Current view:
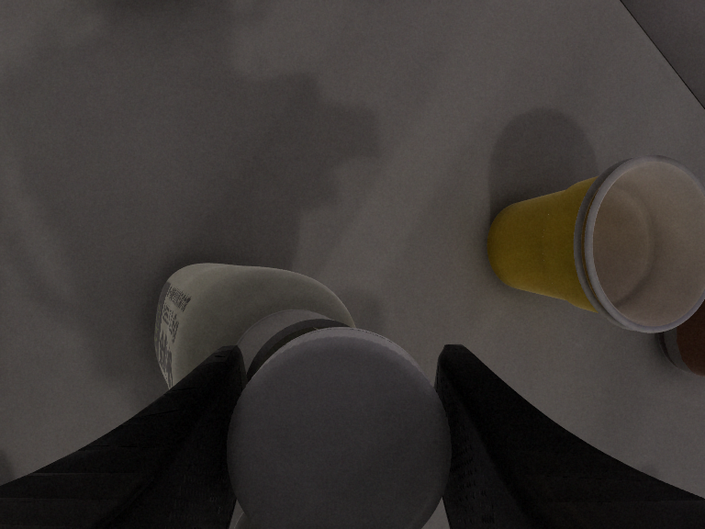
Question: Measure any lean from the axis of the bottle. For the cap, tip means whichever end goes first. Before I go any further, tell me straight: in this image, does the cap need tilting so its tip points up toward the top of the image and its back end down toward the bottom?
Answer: Yes
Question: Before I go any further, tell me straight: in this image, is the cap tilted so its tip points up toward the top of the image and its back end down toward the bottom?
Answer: No
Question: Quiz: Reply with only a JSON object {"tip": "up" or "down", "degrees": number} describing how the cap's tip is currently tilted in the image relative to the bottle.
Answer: {"tip": "down", "degrees": 3}
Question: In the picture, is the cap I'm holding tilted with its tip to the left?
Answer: No
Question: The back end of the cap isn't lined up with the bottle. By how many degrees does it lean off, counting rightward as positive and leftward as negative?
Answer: -22°
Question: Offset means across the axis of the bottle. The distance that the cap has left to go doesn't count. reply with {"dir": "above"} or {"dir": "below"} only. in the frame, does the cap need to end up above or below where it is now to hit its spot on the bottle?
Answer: {"dir": "above"}
